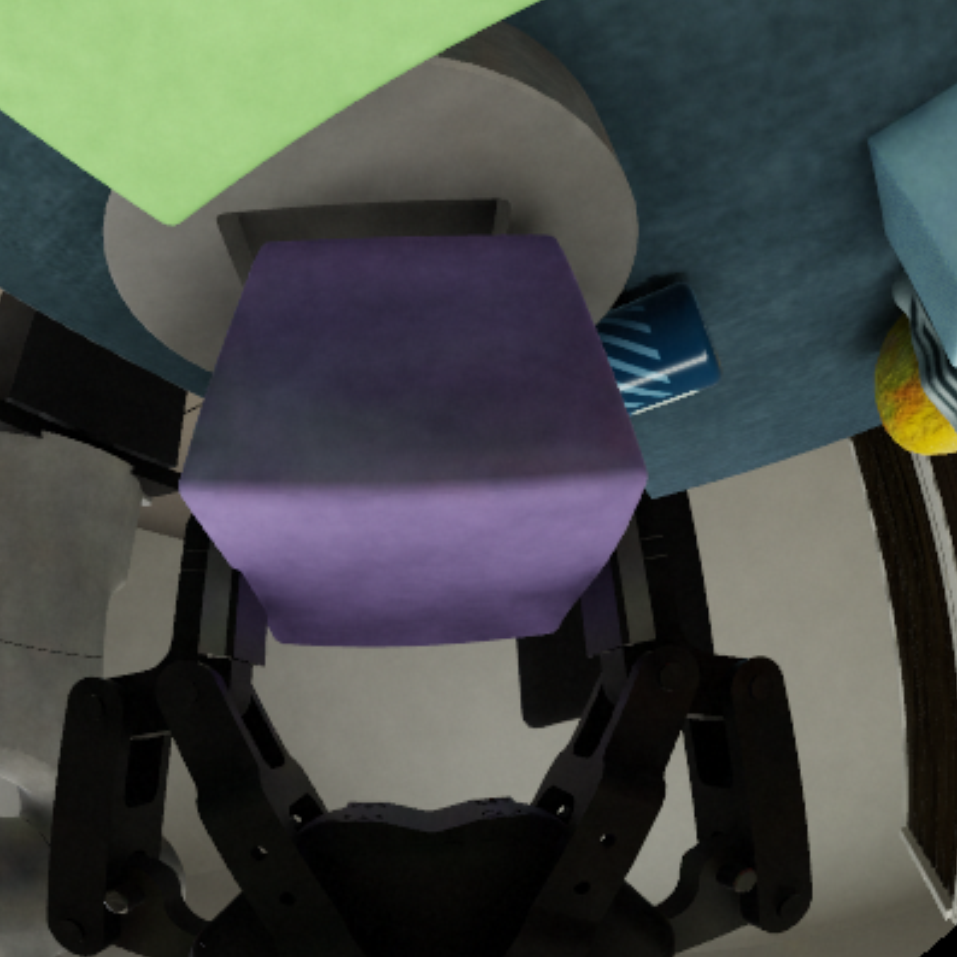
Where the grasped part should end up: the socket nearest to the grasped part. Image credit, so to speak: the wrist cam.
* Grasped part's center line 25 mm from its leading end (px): (413, 416)
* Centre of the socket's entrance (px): (370, 293)
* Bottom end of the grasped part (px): (411, 345)
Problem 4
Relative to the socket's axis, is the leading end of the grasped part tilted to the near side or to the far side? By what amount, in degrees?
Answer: 18 deg to the far side
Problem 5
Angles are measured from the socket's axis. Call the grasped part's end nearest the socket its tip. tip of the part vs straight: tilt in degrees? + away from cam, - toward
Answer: +18°
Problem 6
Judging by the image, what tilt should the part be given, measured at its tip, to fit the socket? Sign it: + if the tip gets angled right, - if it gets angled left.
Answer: -2°
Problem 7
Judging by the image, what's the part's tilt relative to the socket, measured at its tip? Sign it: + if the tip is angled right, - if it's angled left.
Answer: 2°
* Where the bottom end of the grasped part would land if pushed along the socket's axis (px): (408, 292)
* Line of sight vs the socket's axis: 54 deg
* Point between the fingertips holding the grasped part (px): (422, 489)
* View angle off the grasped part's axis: 42 deg
